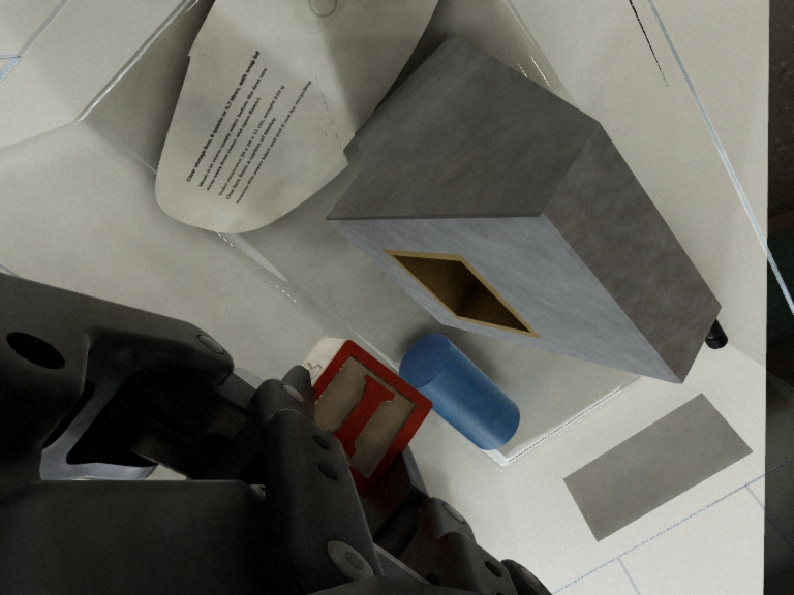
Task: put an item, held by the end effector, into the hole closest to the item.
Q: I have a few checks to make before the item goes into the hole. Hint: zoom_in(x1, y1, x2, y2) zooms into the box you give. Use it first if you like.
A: zoom_in(170, 40, 560, 430)
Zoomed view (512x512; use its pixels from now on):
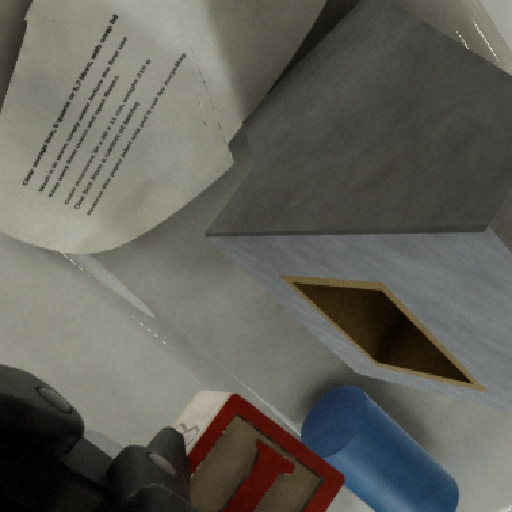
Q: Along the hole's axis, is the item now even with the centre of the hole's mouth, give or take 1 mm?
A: No
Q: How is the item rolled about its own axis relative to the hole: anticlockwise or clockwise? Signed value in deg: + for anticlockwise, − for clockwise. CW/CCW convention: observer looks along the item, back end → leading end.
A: 15
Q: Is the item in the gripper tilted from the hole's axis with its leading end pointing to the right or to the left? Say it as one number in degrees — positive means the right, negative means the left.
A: 1
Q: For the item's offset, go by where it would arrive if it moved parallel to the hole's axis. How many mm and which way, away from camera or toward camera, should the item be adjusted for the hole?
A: 7.3 mm toward the camera.
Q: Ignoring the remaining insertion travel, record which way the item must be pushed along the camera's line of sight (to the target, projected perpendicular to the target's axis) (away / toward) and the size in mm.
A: Toward, 7.3 mm
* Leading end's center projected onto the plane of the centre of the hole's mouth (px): (342, 319)
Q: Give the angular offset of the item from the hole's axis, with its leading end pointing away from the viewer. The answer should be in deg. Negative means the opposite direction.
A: 1
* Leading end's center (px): (268, 429)
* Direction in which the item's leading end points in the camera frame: [0.56, -0.79, 0.24]
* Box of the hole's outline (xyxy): [291, 282, 473, 384]
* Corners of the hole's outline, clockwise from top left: (291, 282), (381, 290), (473, 384), (376, 362)
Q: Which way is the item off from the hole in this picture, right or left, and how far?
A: Left, 8.1 mm
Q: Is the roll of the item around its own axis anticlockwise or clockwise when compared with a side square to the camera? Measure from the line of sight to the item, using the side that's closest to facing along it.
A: Clockwise
